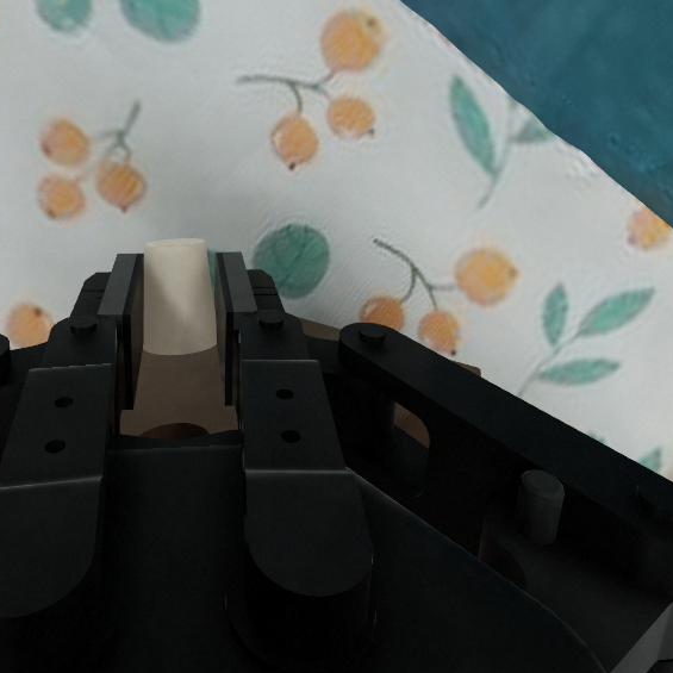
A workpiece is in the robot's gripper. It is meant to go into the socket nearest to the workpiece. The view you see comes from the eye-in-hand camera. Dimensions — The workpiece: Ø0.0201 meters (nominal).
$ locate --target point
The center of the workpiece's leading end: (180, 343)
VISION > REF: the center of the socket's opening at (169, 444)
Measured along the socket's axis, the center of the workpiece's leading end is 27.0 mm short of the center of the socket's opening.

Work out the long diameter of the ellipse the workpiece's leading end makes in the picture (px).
78
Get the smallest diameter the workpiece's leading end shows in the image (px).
22
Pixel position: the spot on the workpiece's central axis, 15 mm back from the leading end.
(177, 286)
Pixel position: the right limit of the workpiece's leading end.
(219, 340)
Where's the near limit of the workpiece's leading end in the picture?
(183, 355)
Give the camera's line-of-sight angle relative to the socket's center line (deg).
61
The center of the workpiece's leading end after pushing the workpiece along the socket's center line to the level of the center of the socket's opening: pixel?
(192, 440)
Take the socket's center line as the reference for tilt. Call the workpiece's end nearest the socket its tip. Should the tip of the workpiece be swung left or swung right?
It should be swung right.
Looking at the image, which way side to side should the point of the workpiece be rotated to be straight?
Right
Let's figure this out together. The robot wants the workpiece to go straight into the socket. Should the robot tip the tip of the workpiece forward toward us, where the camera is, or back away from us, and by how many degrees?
Back away from us, 5 degrees.
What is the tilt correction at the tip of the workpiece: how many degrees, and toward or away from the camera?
5° away from the camera
